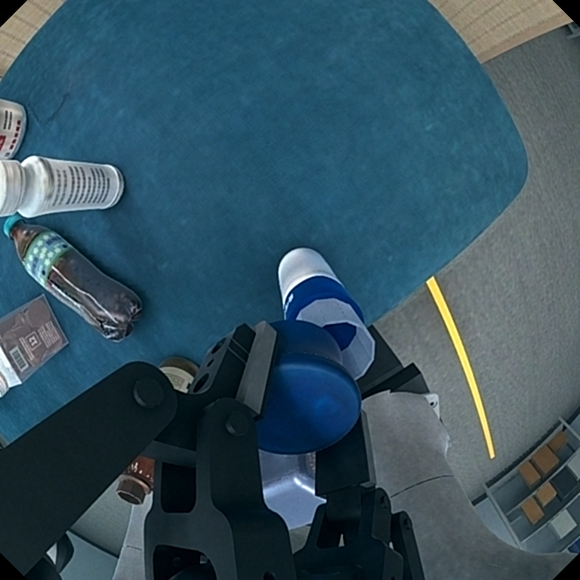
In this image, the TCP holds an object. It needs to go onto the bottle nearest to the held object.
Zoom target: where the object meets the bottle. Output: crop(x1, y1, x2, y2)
crop(160, 200, 480, 520)
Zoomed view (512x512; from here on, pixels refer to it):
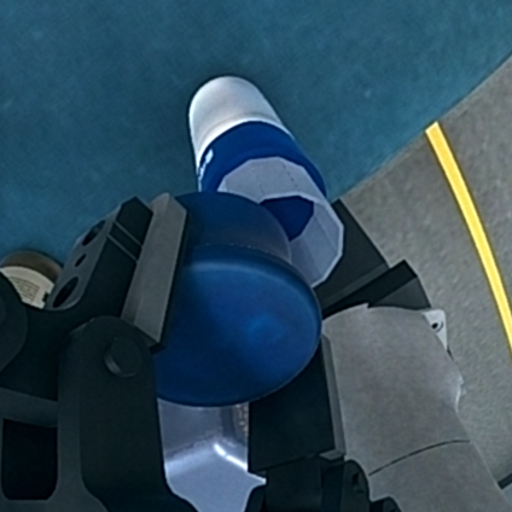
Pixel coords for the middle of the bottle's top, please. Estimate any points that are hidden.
(282, 249)
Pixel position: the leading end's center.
(207, 265)
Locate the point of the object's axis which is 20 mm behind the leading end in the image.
(212, 312)
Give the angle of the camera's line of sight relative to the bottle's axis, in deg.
35
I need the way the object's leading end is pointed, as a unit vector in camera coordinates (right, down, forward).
[-0.05, -0.33, 0.94]
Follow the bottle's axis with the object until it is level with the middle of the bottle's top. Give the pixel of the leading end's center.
(206, 248)
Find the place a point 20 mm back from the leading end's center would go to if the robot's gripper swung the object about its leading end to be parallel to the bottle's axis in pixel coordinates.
(212, 311)
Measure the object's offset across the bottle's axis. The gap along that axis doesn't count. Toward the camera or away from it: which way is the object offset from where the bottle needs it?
Toward
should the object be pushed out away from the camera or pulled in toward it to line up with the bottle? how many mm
pushed out away from the camera, 7.0 mm
